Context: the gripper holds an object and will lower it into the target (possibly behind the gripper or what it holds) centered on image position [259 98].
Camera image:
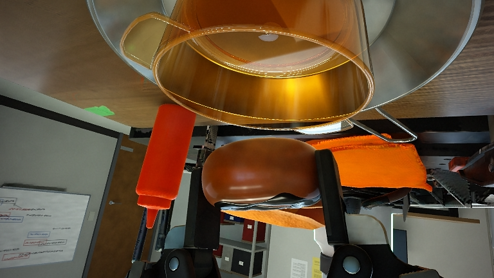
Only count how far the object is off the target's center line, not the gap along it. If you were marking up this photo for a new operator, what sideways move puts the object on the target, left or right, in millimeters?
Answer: Left, 5 mm
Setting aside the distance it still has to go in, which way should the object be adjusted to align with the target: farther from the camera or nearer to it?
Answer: Nearer
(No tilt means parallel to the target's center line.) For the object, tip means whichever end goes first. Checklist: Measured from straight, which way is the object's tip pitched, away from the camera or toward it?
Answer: The tip is pitched 5° away from the camera.
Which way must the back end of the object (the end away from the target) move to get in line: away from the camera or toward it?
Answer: Away from the camera
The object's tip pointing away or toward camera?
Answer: away
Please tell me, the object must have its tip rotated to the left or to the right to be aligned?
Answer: To the right.
